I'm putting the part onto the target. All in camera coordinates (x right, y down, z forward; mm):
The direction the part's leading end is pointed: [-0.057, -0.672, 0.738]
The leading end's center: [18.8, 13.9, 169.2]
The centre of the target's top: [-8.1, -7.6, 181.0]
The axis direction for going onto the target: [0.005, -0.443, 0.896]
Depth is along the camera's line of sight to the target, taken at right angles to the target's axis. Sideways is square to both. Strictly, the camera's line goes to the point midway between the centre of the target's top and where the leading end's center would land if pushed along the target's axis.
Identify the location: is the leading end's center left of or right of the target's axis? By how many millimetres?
Right, 26.2 mm
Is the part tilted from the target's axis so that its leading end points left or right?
Left
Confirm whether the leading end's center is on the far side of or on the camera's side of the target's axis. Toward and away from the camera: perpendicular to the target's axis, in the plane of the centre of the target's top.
Far side
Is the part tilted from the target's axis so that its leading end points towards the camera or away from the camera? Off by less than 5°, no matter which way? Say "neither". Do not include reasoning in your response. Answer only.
Towards
